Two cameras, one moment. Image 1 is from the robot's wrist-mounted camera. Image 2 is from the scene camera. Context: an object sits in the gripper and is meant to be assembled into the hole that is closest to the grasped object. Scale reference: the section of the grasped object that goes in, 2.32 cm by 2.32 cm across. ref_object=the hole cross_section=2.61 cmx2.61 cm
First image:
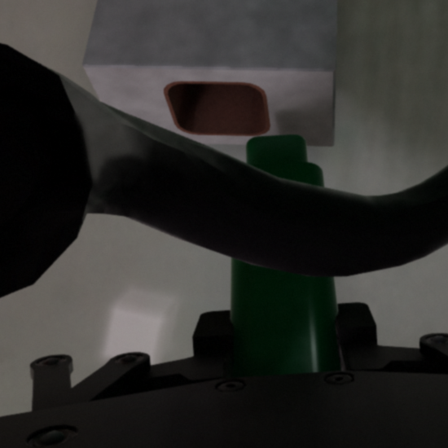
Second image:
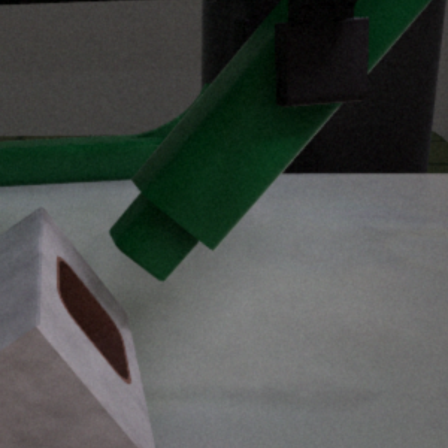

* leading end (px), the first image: x=277, y=154
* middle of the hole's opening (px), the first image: x=218, y=110
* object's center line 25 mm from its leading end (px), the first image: x=280, y=227
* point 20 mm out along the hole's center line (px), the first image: x=211, y=172
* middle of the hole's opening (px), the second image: x=92, y=317
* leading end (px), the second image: x=134, y=257
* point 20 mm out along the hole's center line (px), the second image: x=165, y=270
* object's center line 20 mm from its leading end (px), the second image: x=187, y=195
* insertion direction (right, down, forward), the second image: [-0.81, 0.56, 0.17]
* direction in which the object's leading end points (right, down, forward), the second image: [-0.63, 0.77, 0.13]
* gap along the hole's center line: 14 mm
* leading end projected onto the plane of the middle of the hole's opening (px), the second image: x=90, y=286
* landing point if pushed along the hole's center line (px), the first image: x=279, y=112
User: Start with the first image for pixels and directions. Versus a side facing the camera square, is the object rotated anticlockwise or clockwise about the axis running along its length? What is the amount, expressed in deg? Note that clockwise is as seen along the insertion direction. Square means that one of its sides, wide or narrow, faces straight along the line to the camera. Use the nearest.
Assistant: 0.8° anticlockwise
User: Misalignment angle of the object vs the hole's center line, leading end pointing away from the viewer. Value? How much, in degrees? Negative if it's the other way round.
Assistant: +15.0
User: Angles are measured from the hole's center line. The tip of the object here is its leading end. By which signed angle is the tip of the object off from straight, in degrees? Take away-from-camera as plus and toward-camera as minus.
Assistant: +15.0°
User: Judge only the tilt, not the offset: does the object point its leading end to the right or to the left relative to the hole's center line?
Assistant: left
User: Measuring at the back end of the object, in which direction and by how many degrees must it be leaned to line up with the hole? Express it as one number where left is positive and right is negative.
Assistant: +4.1°
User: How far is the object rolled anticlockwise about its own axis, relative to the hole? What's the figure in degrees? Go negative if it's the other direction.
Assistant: -0.5
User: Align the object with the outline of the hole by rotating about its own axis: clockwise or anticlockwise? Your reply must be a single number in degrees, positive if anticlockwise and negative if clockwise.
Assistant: +0.5
